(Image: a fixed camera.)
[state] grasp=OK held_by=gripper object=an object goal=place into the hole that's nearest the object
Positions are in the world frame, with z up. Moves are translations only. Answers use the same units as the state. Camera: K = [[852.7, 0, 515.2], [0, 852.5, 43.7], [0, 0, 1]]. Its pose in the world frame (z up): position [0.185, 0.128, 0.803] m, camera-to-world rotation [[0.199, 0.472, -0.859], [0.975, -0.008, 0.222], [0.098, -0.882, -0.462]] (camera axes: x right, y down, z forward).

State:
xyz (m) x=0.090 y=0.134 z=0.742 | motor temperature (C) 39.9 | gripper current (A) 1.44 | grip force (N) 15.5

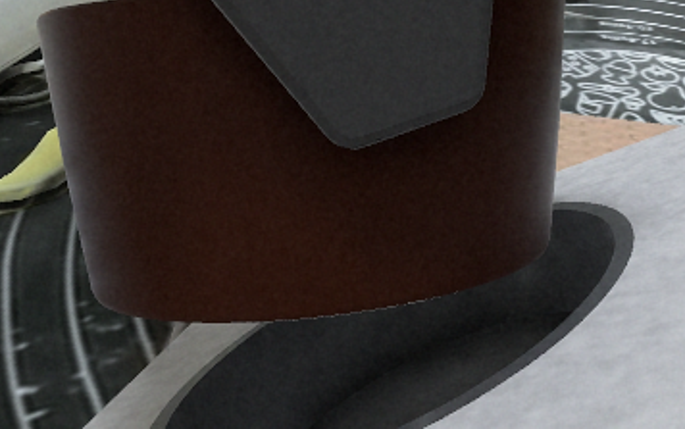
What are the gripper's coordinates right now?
x=0.090 y=0.134 z=0.742

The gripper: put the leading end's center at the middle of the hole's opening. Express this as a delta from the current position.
x=0.003 y=0.008 z=-0.008
